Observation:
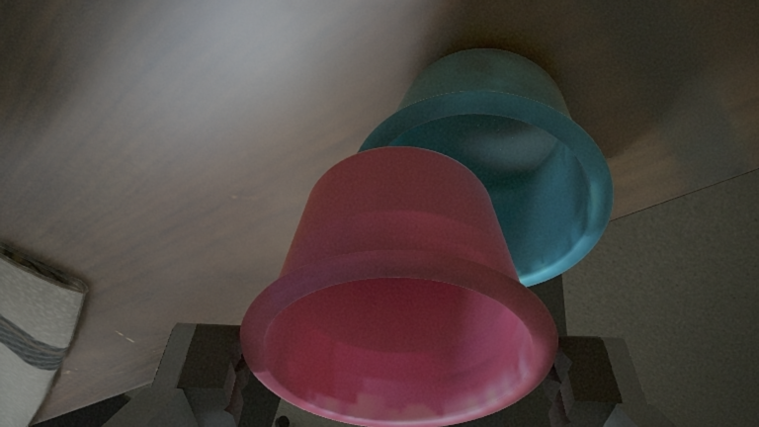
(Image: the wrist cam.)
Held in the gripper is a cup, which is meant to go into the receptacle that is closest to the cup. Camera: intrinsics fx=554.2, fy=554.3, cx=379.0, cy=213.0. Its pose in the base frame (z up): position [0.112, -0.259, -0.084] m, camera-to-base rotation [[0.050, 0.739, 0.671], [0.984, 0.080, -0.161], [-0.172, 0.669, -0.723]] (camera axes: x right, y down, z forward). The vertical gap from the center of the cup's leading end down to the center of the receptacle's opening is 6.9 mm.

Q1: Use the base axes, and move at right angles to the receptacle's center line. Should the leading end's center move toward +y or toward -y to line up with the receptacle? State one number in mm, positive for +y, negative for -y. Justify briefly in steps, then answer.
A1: Move to the right ≈ 21.0 mm, along [0.09, 1.00, 0.00]
Move further from the camera ≈ -0.5 mm, along [1.00, -0.09, 0.00]
y: 21.0 × 1.0 + -0.5 × -0.09 = 21.0 mm
Final answer: +21.0
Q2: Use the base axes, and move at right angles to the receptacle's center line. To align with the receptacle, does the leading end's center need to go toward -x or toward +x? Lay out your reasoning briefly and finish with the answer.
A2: Move to the right ≈ 21.0 mm, along [0.09, 1.00, 0.00]
Move further from the camera ≈ -0.5 mm, along [1.00, -0.09, 0.00]
x: 21.0 × 0.09 + -0.5 × 1.0 = 1.4 mm
Final answer: +x
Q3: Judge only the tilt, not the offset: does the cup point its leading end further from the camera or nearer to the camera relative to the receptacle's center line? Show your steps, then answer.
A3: Leading end at (398, 217)
30 mm back along its center line: (397, 303)
If it were straight, that would be at (380, 299)
The difference has a component of 2.1 px further from the camera
At about 2.54 px/mm, that's 2.1 / 2.54 = 0.8 mm
Its tail end leans asin(0.8 / 30) = 2° that way, so its leading end points nearer to the camera
Final answer: Nearer
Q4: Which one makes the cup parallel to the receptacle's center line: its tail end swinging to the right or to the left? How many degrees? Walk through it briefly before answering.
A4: Leading end at (398, 217)
30 mm back along its center line: (397, 303)
If it were straight, that would be at (380, 299)
The difference has a component of 17.2 px to the right
At about 4.07 px/mm, that's 17.2 / 4.07 = 4.2 mm
Its tail end leans asin(4.2 / 30) = 8° that way, so its leading end points to the left
Final answer: 8 deg left
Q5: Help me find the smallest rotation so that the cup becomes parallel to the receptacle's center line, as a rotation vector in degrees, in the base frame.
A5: [8, -2, 0]
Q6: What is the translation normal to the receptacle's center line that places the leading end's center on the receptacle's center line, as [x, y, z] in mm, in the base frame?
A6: [1.4, 21.0, 0.0]
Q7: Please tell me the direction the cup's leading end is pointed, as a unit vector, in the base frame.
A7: [-0.04, -0.14, -0.99]
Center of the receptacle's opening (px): (474, 210)
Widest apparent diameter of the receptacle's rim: 228 px
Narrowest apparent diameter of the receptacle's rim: 168 px
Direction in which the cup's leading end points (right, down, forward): [0.03, -0.70, 0.71]
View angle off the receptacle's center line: 42 deg
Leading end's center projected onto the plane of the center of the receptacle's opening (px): (402, 201)
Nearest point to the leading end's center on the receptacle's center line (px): (473, 226)
